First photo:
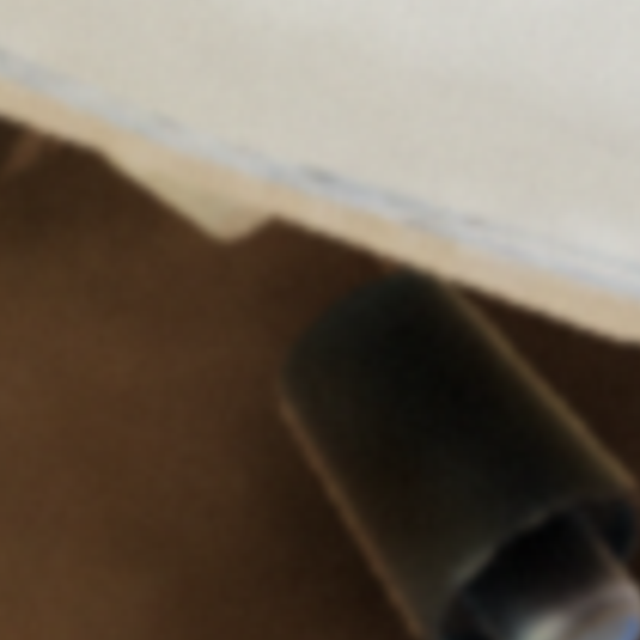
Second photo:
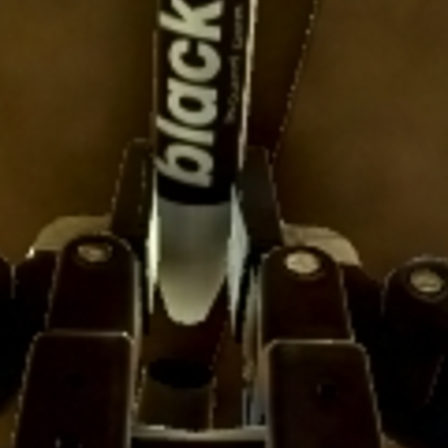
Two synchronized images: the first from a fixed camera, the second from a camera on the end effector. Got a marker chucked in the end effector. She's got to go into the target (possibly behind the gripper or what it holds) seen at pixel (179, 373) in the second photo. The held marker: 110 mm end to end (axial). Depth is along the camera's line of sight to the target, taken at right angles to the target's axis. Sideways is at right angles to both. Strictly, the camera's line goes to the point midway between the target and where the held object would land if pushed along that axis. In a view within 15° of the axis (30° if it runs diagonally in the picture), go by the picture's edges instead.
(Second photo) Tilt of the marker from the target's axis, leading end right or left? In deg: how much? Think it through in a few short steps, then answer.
Leading end at (187, 313)
50 mm back along its center line: (201, 78)
If it were straight, that would be at (219, 73)
The difference has a component of 16.3 px left
At about 5.26 px/mm, that's 16.3 / 5.26 = 3.1 mm
Its rear end leans asin(3.1 / 50) = 4° that way, so its leading end points right
So: Right, 4 degrees

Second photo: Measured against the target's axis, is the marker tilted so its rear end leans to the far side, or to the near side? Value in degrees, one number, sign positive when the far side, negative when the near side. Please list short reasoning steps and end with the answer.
If it were straight, the marker would be seen about 70° from end-on
It's seen about 57° from end-on
Its rear end leans 70 - 57 = 13° to the near side, so its leading end points to the far side
So: -13
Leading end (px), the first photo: (261, 206)
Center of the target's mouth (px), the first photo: (364, 344)
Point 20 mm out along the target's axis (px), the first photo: (223, 155)
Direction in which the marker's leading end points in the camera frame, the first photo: [0.56, 0.80, -0.21]
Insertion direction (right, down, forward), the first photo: [0.52, 0.75, -0.42]
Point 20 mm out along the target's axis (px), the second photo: (191, 287)
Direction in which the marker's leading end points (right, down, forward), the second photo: [-0.04, 0.96, 0.26]
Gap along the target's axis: 14.4 mm
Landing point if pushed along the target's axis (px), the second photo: (179, 374)
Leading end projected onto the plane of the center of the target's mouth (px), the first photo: (363, 343)
